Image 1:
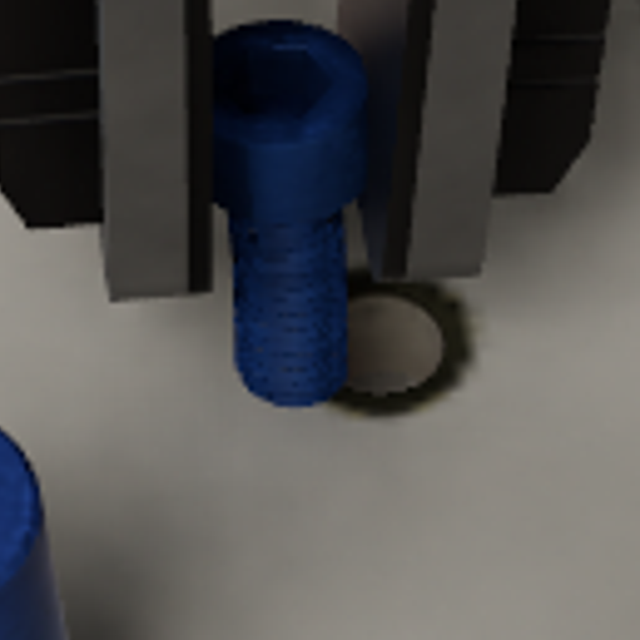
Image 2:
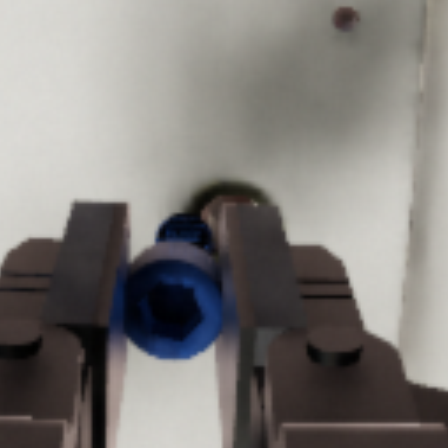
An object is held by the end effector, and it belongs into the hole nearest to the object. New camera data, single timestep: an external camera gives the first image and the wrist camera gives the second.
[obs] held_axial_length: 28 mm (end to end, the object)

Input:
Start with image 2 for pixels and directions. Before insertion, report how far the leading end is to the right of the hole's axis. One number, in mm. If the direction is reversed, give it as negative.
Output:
-6.1

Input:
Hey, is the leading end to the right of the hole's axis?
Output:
no

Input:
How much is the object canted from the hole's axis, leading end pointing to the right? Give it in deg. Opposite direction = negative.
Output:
-1

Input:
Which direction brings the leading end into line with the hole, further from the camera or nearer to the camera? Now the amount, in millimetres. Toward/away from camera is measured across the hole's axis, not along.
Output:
2.9 mm nearer

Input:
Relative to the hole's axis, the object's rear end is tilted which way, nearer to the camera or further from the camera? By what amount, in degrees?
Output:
7° nearer

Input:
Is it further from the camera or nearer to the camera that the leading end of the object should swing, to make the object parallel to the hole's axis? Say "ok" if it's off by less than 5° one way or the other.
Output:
nearer

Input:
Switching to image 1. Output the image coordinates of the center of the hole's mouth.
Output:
(379, 339)

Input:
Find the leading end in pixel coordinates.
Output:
(291, 368)

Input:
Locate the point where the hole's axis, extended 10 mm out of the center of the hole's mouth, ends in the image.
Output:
(373, 253)

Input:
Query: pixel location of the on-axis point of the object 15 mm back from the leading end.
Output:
(282, 217)

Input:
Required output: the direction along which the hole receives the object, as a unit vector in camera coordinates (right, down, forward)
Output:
[0.17, 0.64, 0.75]

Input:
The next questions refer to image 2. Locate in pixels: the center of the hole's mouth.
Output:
(232, 226)

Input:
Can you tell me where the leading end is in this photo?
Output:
(185, 239)

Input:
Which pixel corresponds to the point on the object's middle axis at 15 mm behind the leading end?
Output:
(178, 274)

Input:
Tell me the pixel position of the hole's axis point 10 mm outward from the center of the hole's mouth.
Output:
(228, 257)

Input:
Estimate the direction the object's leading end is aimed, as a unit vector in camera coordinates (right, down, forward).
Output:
[0.11, -0.16, 0.98]

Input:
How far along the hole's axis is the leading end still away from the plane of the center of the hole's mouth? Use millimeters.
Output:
0.7 mm

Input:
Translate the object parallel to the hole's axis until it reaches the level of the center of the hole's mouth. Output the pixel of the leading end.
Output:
(185, 237)

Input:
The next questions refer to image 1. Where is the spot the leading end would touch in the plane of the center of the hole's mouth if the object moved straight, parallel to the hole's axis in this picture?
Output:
(292, 374)
